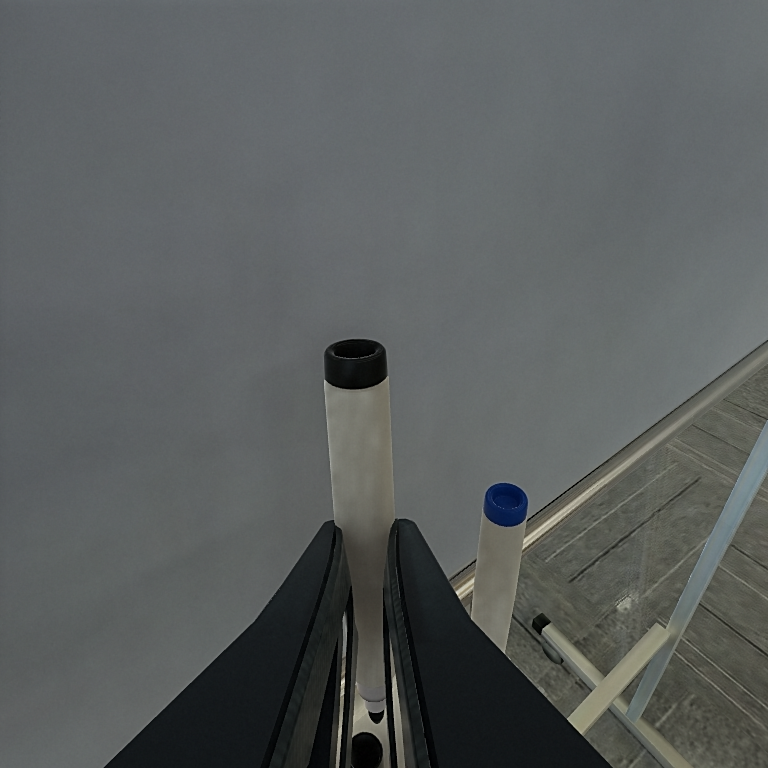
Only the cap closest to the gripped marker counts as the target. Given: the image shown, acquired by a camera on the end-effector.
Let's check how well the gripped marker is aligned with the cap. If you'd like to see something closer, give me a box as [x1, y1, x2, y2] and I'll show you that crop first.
[310, 618, 460, 768]
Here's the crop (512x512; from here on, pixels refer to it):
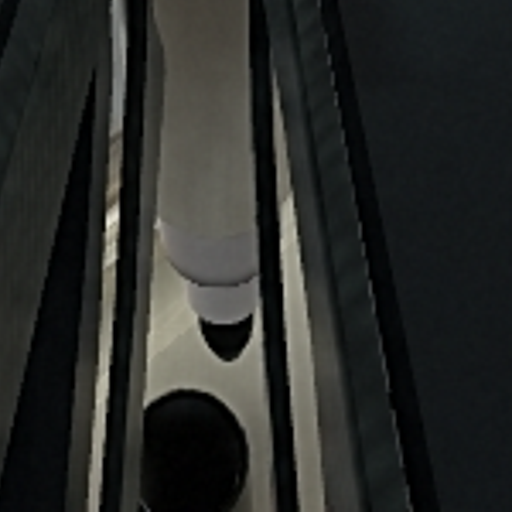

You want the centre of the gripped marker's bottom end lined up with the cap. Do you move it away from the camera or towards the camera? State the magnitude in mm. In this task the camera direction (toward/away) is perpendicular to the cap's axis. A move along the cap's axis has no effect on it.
away, 5.2 mm

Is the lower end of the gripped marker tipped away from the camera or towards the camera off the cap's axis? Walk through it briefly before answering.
Lower end at [228, 352]
30 mm back along its center line: [211, 57]
If it were straight, that would be at [211, 135]
The difference has a component of 80.5 px away from the camera
At about 16.08 px/mm, that's 80.5 / 16.08 = 5.0 mm
Its rear end leans asin(5.0 / 30) = 10° that way, so its lower end points towards the camera
Final answer: towards

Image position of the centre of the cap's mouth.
[184, 458]

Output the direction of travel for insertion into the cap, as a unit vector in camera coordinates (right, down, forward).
[0.03, 0.81, 0.58]

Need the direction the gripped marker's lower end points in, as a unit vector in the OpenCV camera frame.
[0.03, 0.90, 0.44]
